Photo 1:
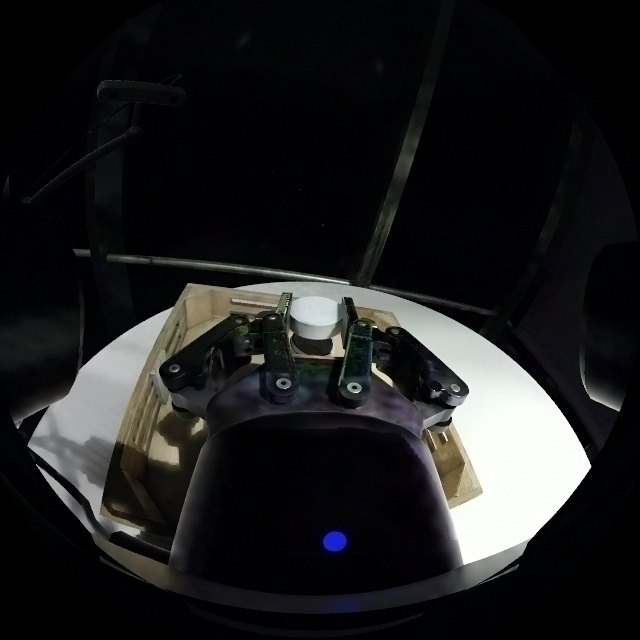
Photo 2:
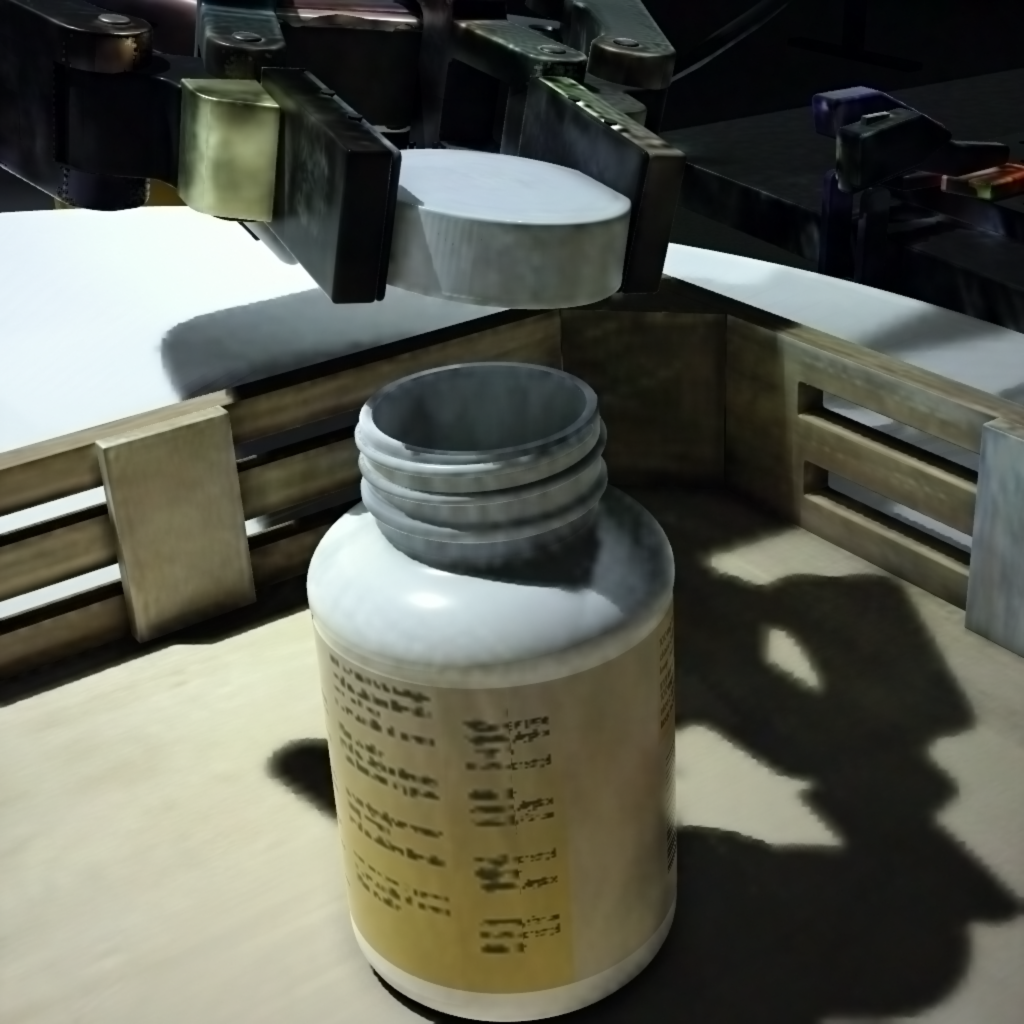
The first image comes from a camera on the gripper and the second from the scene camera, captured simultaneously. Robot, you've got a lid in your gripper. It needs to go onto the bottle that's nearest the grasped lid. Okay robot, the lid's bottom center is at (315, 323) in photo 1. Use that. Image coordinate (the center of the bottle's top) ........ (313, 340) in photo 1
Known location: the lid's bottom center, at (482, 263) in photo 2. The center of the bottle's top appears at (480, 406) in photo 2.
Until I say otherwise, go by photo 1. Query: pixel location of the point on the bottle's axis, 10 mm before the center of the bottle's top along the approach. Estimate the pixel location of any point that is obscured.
(316, 330)

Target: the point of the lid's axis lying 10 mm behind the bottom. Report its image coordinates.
(316, 311)

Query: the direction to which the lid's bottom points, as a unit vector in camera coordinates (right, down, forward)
[-0.08, 0.84, 0.54]

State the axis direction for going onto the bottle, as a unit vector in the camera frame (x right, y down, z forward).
[-0.25, 0.78, 0.57]

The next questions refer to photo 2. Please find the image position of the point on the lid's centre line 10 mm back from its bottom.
(490, 194)

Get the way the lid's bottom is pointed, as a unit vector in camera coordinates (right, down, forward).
[-0.12, 0.90, 0.42]

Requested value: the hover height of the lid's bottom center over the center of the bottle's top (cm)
1.97 cm

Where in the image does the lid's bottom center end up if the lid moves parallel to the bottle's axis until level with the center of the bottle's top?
(490, 391)

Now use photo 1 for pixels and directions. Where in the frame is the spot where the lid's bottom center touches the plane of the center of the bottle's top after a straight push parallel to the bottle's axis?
(309, 342)

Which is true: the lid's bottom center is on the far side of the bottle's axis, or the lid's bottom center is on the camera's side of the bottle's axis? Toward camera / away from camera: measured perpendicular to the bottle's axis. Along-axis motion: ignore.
Camera's side

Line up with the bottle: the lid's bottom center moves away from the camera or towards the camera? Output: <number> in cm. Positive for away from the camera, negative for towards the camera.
0.46

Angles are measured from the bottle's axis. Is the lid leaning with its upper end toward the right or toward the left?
Its upper end is leaning toward the left.

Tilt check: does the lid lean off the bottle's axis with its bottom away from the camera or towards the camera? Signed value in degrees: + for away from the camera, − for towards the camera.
-1.0

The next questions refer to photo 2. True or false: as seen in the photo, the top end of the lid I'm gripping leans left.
False

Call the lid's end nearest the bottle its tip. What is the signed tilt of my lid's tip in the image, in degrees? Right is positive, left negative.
-10.3°
